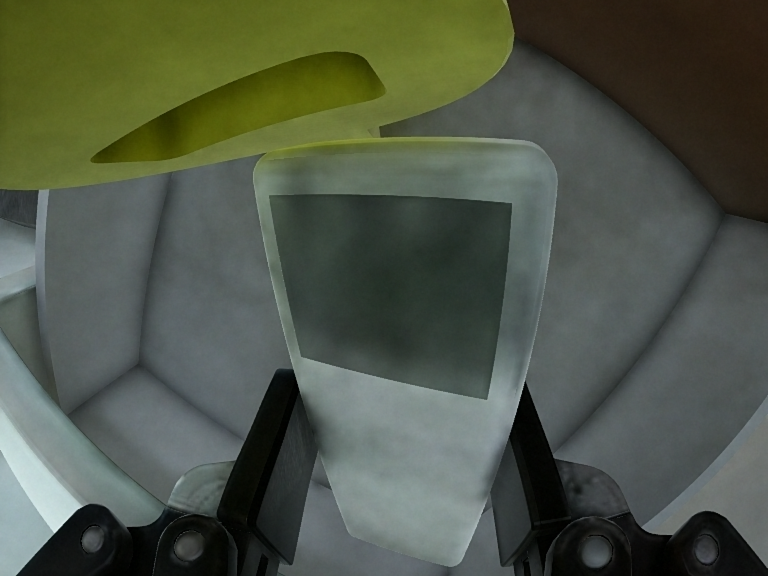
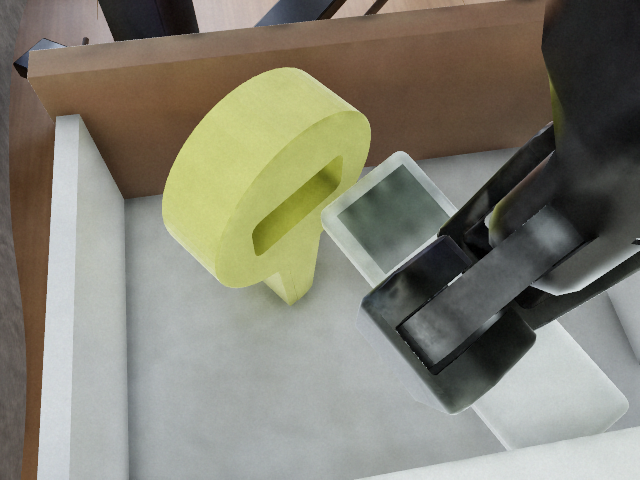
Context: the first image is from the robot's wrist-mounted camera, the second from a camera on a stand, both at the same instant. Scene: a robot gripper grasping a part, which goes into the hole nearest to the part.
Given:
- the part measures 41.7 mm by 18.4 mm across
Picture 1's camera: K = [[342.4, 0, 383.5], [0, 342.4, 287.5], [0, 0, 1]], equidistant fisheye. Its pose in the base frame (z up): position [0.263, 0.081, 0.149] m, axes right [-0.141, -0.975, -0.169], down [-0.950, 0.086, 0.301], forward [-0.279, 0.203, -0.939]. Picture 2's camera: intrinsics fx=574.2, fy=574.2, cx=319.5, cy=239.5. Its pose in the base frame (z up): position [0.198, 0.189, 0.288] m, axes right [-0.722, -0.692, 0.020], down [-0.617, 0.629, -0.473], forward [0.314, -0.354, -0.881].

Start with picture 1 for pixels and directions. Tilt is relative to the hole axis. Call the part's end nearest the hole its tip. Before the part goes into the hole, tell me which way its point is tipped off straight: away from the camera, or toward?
Toward
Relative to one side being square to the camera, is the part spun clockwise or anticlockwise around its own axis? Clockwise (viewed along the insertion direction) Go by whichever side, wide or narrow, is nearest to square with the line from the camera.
anticlockwise
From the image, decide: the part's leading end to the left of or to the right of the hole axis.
right
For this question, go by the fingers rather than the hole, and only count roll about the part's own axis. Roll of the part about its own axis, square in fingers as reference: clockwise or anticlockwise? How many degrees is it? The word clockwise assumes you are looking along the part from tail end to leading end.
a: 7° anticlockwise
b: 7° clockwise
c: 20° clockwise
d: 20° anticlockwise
d
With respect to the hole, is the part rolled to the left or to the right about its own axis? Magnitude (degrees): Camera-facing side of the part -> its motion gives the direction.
left, 14°
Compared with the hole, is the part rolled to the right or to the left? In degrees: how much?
left, 14°
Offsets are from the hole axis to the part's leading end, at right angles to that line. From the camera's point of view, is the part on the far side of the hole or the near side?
The near side
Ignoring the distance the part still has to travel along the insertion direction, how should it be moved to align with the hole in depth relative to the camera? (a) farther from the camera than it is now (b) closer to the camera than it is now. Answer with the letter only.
a
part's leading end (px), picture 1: [397, 138]
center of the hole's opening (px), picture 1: [224, 119]
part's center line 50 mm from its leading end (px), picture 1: [407, 406]
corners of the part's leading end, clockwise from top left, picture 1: [246, 154], [309, 142], [544, 141], [553, 148]
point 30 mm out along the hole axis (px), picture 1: [260, 310]
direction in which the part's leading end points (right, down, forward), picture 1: [-0.06, -0.89, -0.46]
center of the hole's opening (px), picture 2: [299, 205]
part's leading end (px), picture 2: [358, 185]
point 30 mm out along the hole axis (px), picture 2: [359, 256]
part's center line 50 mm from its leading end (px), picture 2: [444, 284]
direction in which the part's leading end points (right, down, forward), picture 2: [-0.62, -0.76, 0.19]
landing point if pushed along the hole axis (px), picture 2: [343, 172]
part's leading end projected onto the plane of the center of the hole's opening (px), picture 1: [388, 82]
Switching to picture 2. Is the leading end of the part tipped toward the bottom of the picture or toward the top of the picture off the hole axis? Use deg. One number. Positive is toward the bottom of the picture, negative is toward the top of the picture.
-10
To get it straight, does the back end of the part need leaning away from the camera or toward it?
Toward the camera
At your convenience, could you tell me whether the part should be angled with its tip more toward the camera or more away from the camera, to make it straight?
Away
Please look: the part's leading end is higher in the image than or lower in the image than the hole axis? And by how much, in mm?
higher, 20.2 mm
